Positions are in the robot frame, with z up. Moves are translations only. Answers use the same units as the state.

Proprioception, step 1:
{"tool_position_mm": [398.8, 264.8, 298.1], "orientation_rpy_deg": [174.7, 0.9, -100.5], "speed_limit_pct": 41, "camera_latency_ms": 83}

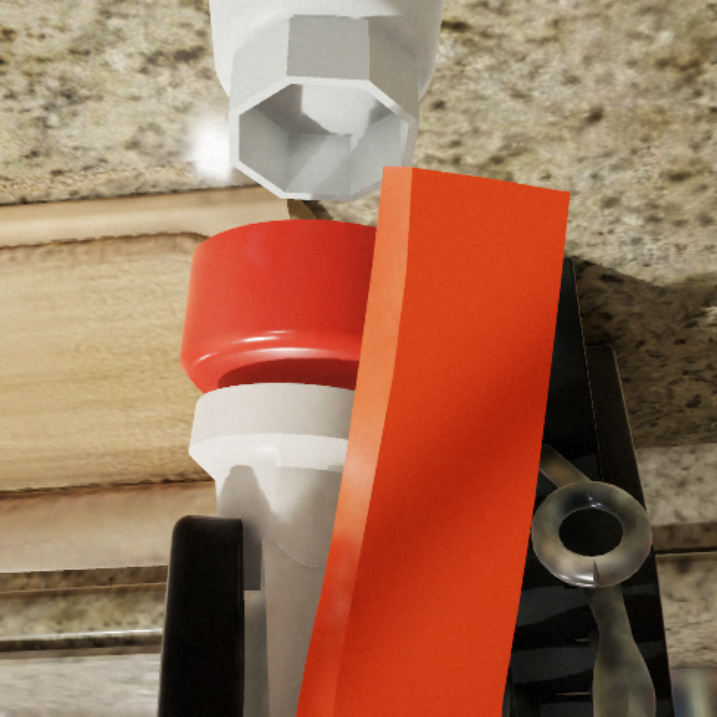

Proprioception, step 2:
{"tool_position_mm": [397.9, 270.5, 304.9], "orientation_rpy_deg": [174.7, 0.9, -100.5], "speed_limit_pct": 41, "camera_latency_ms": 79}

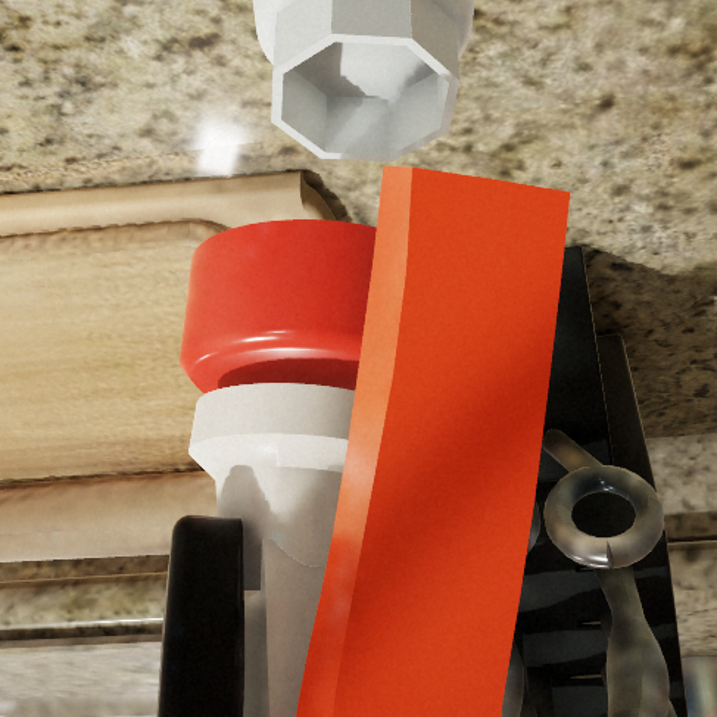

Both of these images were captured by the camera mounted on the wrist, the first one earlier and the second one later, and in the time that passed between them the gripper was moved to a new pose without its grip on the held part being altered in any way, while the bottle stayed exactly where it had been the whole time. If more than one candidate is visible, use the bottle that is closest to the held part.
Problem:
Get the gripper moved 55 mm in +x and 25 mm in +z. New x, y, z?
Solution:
[452.9, 270.5, 329.9]
